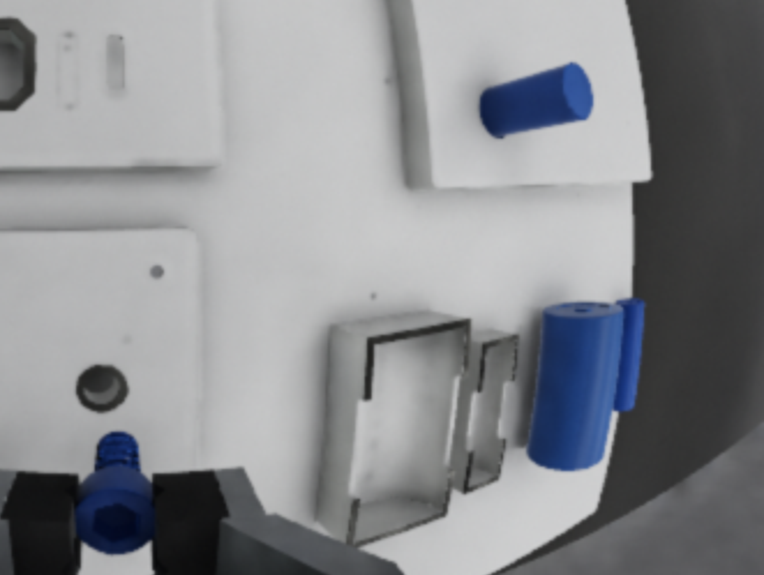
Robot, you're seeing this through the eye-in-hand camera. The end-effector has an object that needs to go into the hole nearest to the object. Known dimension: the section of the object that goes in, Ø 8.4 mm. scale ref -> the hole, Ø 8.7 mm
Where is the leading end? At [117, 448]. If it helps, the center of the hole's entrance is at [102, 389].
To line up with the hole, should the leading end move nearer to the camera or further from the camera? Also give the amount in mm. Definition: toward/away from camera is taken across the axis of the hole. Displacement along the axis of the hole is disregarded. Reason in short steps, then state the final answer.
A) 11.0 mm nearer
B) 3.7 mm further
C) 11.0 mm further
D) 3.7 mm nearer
Leading end at [117, 448], hole at [102, 389]
Gap along the axis ≈ 28.2 mm
Pushed straight in, it lands at [101, 403]
Its miss has a component of 13.7 px further from the camera
Scale that way ≈ 3.74 px/mm
Offset = 13.7 / 3.74 = 3.7 mm
=> D

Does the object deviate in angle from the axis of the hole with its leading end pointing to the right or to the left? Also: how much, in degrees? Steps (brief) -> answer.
Leading end at [117, 448]
20 mm back along its center line: [116, 496]
If it were straight, that would be at [135, 494]
The difference has a component of 18.1 px to the left
At about 6.07 px/mm, that's 18.1 / 6.07 = 3.0 mm
Its rear end leans asin(3.0 / 20) = 9° that way, so its leading end points to the right
=> right, 9°
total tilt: 9°
